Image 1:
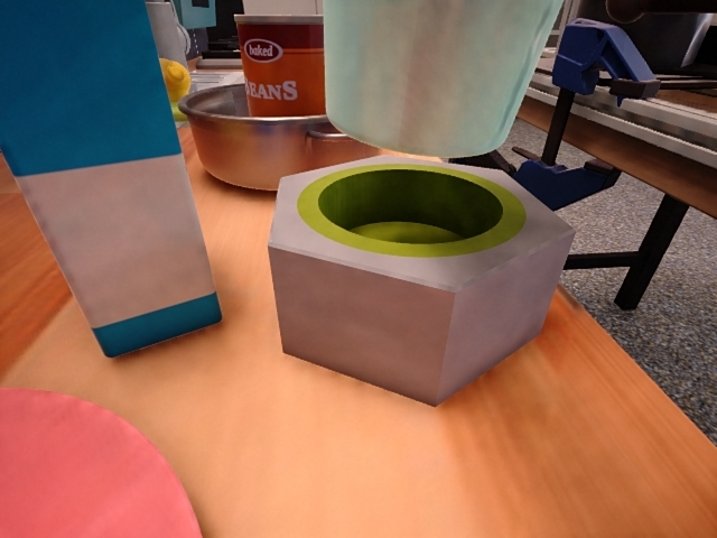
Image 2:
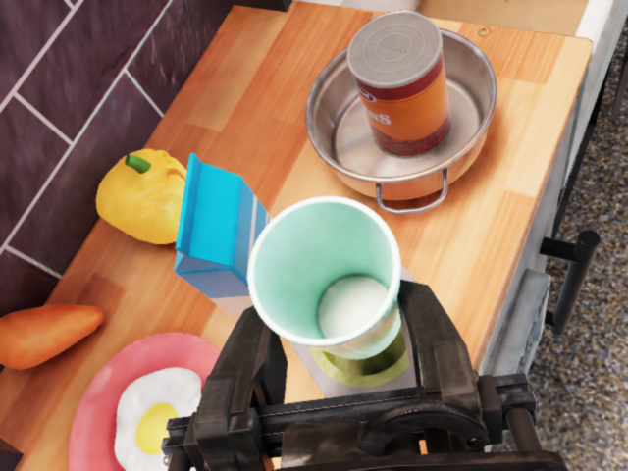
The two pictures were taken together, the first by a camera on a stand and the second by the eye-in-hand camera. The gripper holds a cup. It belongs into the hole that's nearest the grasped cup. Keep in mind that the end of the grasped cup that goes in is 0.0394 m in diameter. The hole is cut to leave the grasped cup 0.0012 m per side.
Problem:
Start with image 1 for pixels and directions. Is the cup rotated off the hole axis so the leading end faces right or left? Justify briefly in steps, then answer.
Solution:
Leading end at (413, 127)
20 mm back along its center line: (434, 14)
If it were straight, that would be at (423, 13)
The difference has a component of 11.6 px right
At about 5.59 px/mm, that's 11.6 / 5.59 = 2.1 mm
Its upper end leans asin(2.1 / 20) = 6° that way, so its leading end points left
Answer: Left
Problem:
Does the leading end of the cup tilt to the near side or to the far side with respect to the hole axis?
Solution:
Far side
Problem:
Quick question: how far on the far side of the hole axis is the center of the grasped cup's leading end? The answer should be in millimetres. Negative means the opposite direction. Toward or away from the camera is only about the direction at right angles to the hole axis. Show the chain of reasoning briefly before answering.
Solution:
Image 1: leading end at (413, 127), hole at (408, 199)
Image 2: leading end at (356, 314), hole at (363, 327)
Let g be the gap along the axis, d the offset away from image 1's camera, and s the offset to the right in image 1
s ≈ -0.1 mm
In image 1 it looks 14.9 mm out along the axis: 0.92 g + 0.39 d = 14.9
In image 2 it looks 0.7 mm across the axis (right is positive): 0.95 d + 0.31 s = 0.7
Solving: g = 15.9 mm, d = 0.8 mm
Answer: 0.8
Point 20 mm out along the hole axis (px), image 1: (416, 107)
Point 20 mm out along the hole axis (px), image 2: (353, 312)
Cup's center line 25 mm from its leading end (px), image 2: (345, 299)
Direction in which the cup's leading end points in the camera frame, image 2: [0.23, 0.34, 0.91]
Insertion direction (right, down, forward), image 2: [0.28, 0.43, 0.86]
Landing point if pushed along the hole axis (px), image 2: (364, 325)
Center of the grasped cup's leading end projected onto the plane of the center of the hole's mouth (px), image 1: (408, 197)
